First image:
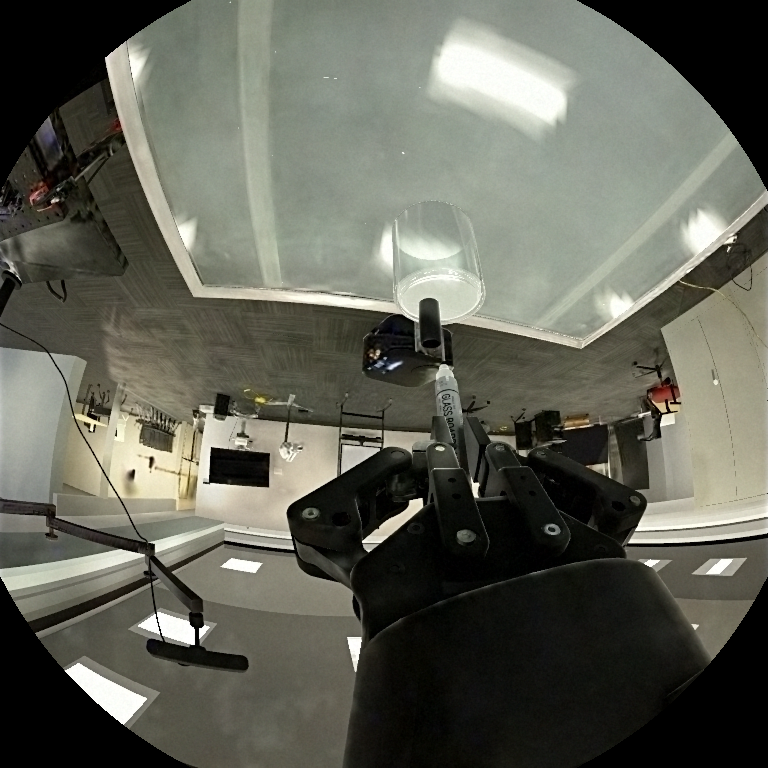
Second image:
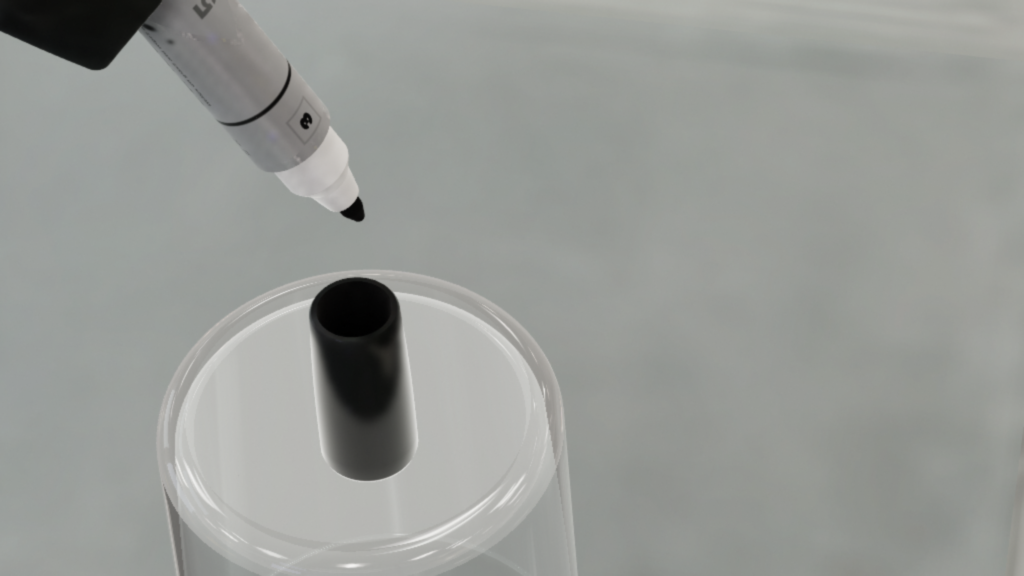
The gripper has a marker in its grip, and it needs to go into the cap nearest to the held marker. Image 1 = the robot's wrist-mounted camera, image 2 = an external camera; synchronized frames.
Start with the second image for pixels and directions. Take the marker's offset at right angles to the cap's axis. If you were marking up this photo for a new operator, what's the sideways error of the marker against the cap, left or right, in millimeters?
Right, 3.0 mm
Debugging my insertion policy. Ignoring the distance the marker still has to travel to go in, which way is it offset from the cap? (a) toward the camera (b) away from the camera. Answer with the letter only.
b
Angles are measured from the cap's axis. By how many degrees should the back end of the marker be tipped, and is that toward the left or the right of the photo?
25.5°, toward the right.
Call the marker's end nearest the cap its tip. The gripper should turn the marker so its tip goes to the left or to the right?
So the tip goes to the left.
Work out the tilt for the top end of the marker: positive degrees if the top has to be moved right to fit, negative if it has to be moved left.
+25.5°
